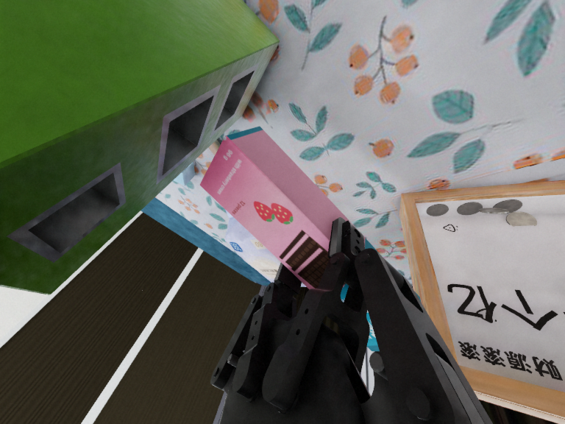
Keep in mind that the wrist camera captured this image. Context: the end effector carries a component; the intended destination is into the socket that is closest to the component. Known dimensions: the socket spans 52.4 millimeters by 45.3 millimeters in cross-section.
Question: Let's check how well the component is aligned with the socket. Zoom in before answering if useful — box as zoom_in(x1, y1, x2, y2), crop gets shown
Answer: zoom_in(100, 0, 380, 280)
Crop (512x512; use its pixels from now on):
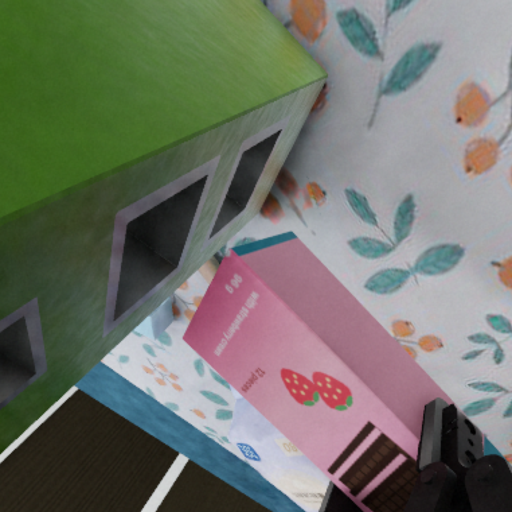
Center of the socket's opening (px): (158, 250)
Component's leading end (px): (235, 283)
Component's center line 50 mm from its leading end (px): (317, 365)
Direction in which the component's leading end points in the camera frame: [-0.70, -0.70, -0.11]
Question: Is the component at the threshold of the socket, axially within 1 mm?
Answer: No
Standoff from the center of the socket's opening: 29 mm
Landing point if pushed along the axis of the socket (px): (175, 237)
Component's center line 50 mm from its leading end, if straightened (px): (326, 351)
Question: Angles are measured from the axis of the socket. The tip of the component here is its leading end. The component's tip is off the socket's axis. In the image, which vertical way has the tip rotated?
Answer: Up
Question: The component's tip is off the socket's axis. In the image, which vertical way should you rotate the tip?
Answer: Down
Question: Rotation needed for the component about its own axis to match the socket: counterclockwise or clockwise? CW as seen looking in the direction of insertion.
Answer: Counterclockwise
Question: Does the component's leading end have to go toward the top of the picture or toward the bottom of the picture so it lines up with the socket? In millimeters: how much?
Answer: Down, 8 mm
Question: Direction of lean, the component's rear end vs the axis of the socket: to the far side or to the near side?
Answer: Near side
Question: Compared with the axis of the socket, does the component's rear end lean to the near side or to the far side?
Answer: Near side
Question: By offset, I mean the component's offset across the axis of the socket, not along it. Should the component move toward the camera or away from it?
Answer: toward
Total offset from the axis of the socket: 10 mm
